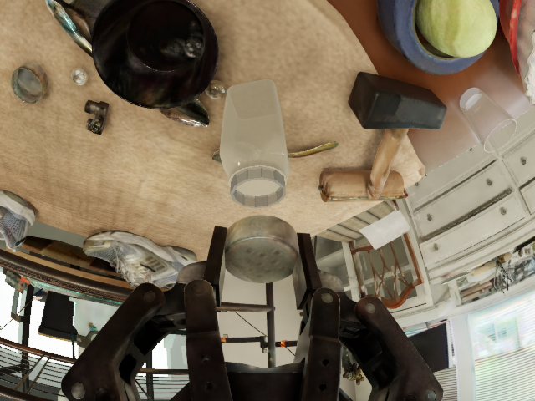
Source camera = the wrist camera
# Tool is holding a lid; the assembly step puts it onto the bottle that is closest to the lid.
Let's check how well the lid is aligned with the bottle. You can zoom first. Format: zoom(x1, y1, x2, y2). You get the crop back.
zoom(190, 140, 340, 290)
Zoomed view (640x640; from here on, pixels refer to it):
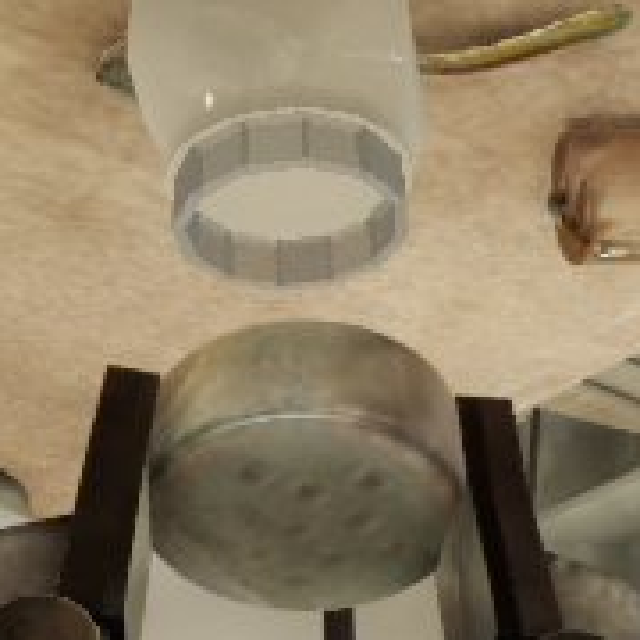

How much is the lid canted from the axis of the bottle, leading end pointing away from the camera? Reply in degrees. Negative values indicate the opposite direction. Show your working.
If it were straight, the lid would be seen about 68° from end-on
It's seen about 46° from end-on
Its back end leans 68 - 46 = 22° toward the camera, so its leading end points away from the camera
Answer: +22

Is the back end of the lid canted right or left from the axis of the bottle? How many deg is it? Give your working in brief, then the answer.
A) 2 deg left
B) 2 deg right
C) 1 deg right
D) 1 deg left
Leading end at [302, 432]
10 mm back along its center line: [302, 489]
If it were straight, that would be at [307, 504]
The difference has a component of 3.5 px left
At about 7.94 px/mm, that's 3.5 / 7.94 = 0.4 mm
Its back end leans asin(0.4 / 10) = 2° that way, so its leading end points right
Answer: A

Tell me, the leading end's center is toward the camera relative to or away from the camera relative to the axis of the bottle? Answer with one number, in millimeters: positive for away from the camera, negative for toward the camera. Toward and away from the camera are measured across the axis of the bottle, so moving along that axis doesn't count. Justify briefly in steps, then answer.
Leading end at [302, 432], bottle at [291, 231]
Gap along the axis ≈ 32.2 mm
Pushed straight on, it lands at [291, 226]
Its miss has a component of 5.8 px toward the camera
Scale that way ≈ 3.73 px/mm
Offset = 5.8 / 3.73 = 1.6 mm
Answer: -1.6
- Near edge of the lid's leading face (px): [298, 310]
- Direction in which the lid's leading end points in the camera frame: [-0.02, -0.59, 0.80]
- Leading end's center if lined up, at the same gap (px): [303, 436]
